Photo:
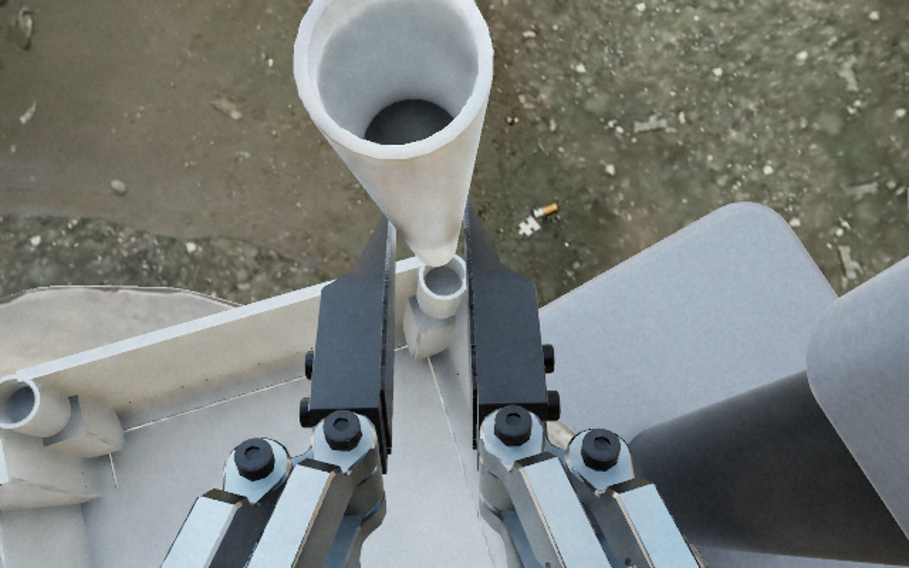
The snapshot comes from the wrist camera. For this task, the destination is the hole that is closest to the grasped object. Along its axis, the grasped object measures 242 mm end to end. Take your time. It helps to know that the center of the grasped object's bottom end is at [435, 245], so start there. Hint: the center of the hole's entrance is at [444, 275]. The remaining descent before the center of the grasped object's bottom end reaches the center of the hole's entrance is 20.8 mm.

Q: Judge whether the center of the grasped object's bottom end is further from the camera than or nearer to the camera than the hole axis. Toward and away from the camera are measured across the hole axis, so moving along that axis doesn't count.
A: further
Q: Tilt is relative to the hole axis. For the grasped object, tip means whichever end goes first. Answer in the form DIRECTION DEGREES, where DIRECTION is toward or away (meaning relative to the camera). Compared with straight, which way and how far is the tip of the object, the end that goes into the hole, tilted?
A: away 14
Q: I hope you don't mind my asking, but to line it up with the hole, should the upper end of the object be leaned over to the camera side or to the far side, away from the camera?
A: Far side
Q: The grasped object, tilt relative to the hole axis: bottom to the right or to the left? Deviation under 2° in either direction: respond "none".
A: none
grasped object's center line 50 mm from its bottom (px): [433, 236]
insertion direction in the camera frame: [-0.06, 0.25, 0.97]
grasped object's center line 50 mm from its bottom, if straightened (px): [442, 193]
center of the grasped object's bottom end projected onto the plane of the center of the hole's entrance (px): [432, 262]
